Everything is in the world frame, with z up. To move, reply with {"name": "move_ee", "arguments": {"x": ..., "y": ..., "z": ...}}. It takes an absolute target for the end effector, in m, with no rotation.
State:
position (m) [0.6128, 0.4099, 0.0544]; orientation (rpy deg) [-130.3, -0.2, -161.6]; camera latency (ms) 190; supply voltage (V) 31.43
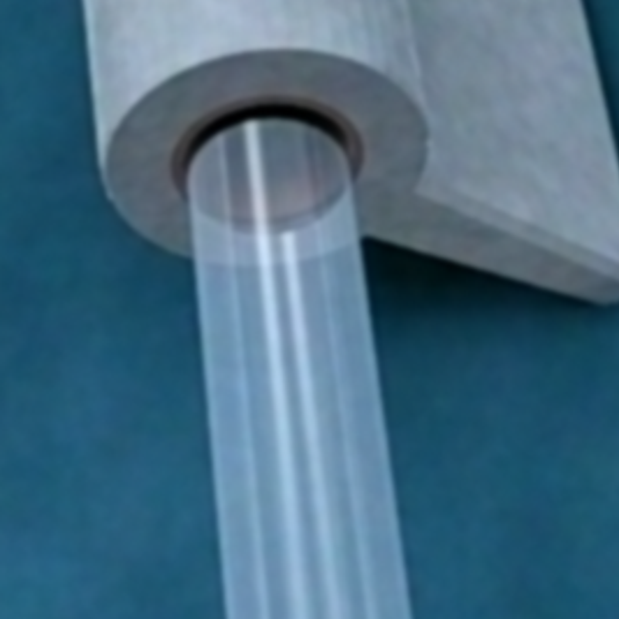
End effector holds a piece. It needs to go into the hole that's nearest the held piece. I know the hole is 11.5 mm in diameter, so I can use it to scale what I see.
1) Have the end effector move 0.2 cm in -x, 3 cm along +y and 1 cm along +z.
{"name": "move_ee", "arguments": {"x": 0.6108, "y": 0.4399, "z": 0.0644}}
